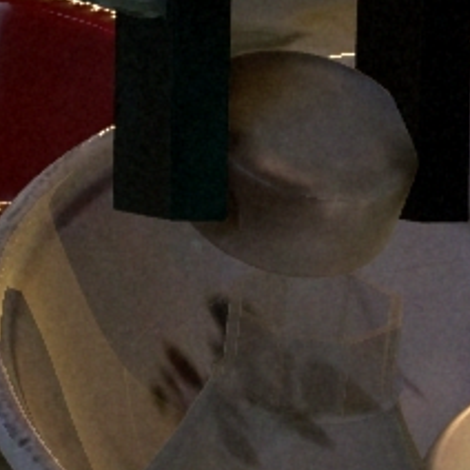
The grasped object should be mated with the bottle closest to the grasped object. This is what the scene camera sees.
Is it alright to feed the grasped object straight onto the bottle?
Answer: No. Tilt the grasped object's top 9.8° to the left and 15.9° away from the viewer, pivoting on its lower end. Move the grasped object 5.8 mm to the right and 2.1 mm away from the viewer. Then slide it straight on.
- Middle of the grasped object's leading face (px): (280, 203)
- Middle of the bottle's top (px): (316, 302)
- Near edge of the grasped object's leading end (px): (265, 278)
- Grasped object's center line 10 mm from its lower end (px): (301, 144)
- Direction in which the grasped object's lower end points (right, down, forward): [-0.30, 0.72, 0.63]
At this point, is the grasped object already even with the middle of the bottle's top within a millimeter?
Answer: No
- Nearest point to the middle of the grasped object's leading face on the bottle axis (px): (328, 202)
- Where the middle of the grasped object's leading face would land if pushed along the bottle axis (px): (269, 304)
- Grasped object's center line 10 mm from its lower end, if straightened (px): (289, 129)
